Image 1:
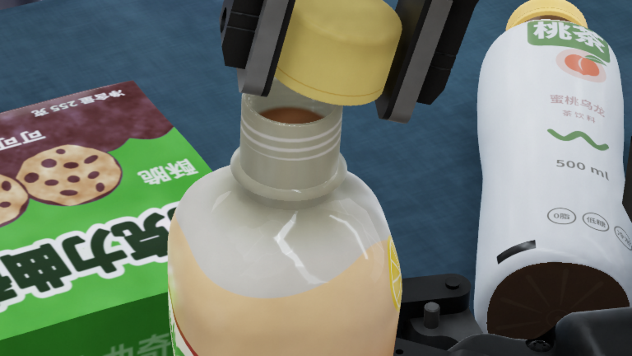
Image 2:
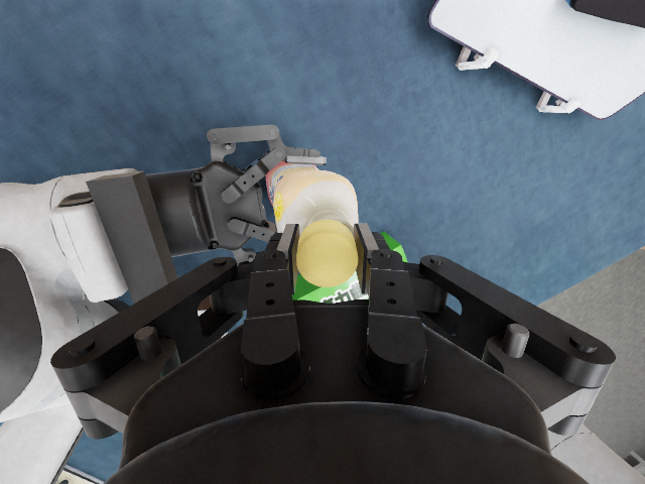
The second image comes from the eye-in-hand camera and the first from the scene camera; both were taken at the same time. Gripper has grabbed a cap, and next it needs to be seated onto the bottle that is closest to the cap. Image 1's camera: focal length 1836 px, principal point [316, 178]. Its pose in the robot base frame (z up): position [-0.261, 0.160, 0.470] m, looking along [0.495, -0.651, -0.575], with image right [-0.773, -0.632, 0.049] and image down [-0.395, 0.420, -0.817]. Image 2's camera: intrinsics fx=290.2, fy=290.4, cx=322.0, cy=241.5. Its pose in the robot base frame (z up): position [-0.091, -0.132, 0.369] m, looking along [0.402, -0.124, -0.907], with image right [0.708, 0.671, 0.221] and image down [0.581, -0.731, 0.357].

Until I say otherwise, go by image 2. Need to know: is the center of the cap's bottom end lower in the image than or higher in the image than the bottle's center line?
Higher

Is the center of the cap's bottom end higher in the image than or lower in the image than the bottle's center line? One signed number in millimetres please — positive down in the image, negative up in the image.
-1.4

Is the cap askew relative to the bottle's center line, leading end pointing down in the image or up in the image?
Up

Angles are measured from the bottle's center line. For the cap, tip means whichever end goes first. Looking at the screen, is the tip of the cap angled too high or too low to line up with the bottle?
Too high

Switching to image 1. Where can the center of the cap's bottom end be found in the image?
[324, 72]

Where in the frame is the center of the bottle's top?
[292, 98]

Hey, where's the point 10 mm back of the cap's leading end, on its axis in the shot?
[335, 38]

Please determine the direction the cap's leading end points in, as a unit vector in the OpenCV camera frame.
[-0.26, 0.82, 0.51]

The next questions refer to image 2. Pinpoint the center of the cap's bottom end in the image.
[326, 246]

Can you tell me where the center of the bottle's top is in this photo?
[335, 241]

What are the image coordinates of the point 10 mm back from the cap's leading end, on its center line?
[326, 254]

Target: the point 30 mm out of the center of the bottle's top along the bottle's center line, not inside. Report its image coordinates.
[352, 263]

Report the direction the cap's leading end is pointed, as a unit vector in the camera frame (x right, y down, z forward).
[0.00, -0.40, 0.92]

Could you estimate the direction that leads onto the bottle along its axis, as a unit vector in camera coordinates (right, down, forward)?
[-0.22, -0.36, 0.91]

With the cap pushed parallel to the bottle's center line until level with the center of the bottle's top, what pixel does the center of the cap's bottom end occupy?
[323, 240]

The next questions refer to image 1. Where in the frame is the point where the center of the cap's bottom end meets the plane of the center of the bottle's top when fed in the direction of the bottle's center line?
[322, 101]

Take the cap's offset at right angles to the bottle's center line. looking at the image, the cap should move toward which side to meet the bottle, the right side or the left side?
the left side
